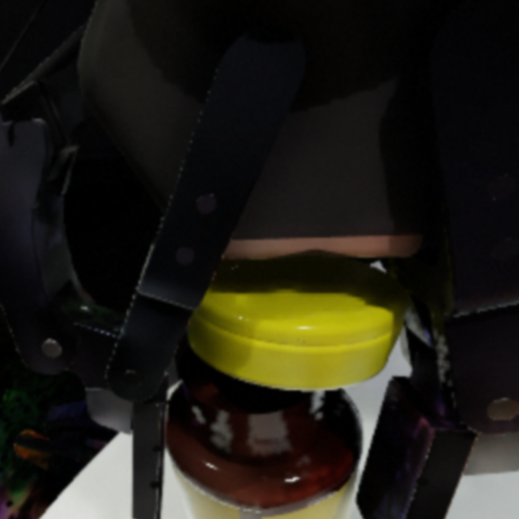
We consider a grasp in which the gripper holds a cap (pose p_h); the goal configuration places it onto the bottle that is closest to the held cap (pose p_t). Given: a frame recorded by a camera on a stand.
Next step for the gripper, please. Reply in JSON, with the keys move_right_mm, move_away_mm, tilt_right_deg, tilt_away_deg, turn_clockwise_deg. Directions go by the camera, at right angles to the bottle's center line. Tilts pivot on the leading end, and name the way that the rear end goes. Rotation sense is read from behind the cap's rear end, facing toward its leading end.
{"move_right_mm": -6.9, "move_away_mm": 0.3, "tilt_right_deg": -10, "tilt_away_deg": -14, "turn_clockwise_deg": 0}
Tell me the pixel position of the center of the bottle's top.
x=247, y=362
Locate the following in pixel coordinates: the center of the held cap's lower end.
x=279, y=338
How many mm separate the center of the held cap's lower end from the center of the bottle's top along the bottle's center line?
8 mm
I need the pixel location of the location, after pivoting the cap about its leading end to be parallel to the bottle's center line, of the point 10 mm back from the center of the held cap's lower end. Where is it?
x=278, y=305
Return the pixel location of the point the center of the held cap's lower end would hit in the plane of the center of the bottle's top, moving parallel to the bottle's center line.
x=279, y=362
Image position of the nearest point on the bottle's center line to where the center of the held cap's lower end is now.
x=245, y=339
